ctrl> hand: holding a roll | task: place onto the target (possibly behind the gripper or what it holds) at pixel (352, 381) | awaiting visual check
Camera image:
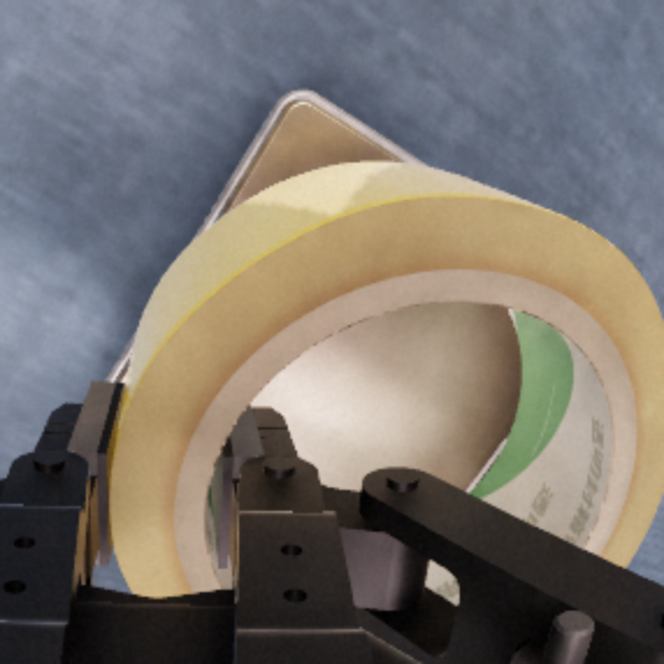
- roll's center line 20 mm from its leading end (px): x=386, y=435
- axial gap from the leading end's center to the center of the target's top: 9.3 mm
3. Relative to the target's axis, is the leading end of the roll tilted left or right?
right
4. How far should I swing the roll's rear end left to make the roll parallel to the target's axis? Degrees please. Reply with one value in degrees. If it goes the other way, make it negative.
-4
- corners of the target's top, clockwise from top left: x=295, y=88, x=603, y=295, x=384, y=594, x=67, y=456
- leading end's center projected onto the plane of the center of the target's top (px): x=355, y=379
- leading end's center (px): x=365, y=396
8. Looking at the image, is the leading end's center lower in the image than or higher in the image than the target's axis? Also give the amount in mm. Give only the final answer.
0.5 mm higher
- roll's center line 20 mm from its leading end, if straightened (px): x=391, y=437
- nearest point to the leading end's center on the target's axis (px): x=363, y=398
